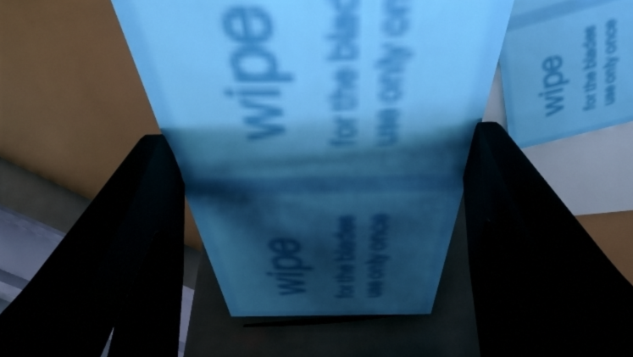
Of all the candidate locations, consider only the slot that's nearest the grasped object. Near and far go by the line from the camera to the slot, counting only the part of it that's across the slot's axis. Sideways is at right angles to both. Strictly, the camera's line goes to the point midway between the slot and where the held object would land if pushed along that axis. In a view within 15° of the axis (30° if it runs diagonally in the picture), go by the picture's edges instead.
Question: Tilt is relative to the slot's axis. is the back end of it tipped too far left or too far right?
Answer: right
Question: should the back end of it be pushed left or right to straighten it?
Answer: left
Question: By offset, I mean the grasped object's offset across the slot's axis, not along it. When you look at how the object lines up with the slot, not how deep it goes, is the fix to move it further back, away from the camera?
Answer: Yes
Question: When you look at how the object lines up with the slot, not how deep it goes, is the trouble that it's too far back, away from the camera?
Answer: No
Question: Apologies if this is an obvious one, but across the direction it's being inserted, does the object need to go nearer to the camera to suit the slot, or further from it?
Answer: further
